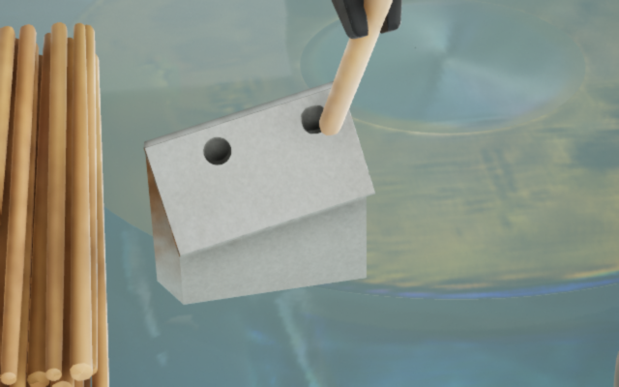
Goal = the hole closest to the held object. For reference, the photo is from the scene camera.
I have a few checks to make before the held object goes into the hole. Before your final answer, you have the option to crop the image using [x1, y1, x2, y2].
[290, 70, 390, 170]
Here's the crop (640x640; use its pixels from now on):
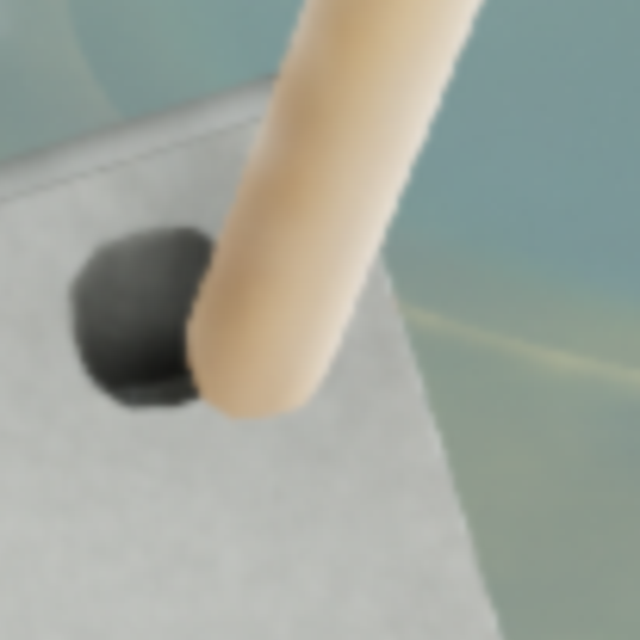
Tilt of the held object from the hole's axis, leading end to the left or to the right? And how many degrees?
Right, 1°
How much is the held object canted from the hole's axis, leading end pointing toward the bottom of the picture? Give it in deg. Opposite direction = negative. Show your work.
Leading end at (254, 355)
50 mm back along its center line: (342, 128)
If it were straight, that would be at (364, 436)
The difference has a component of 305.6 px toward the top of the picture
At about 21.03 px/mm, that's 305.6 / 21.03 = 14.5 mm
Its back end leans asin(14.5 / 50) = 17° that way, so its leading end points toward the bottom of the picture
Answer: +17
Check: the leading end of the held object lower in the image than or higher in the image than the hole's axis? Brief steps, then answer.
Leading end at (254, 355), hole at (161, 318)
Gap along the axis ≈ 16.5 mm
Pushed straight in, it lands at (222, 332)
Its miss has a component of 14.0 px toward the bottom of the picture
Scale that way ≈ 18.5 px/mm
Offset = 14.0 / 18.5 = 0.8 mm
Answer: Lower
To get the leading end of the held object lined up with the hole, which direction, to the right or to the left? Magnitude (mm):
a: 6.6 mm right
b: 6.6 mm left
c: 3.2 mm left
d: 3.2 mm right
c
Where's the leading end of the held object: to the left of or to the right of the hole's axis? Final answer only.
Right
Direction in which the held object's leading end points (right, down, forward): [-0.07, 0.17, 0.98]
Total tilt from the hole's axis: 17°
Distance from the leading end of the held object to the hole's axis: 3.3 mm
